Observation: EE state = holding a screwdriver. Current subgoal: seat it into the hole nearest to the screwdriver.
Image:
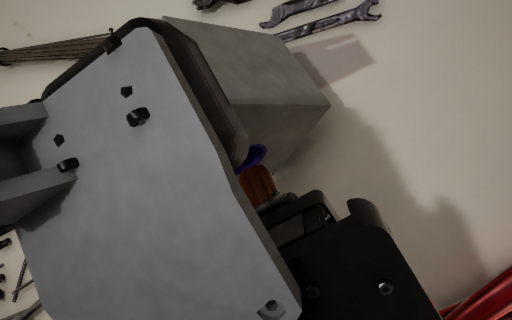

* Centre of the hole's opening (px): (243, 160)
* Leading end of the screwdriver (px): (252, 172)
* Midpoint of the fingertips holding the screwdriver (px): (271, 211)
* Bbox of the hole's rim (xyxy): [223, 146, 263, 174]
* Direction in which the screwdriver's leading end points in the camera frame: [-0.36, -0.83, 0.42]
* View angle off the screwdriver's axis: 67°
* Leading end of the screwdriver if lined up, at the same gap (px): (249, 170)
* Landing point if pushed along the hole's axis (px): (246, 163)

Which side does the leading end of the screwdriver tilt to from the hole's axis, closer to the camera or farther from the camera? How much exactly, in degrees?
0°

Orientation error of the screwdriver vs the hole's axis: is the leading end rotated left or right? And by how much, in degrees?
Right, 7°

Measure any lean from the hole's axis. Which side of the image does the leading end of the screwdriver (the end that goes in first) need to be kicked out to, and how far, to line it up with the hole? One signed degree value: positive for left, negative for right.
7°

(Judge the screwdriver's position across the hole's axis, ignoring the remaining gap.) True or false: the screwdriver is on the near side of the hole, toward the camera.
False

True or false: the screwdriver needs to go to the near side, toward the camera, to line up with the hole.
True
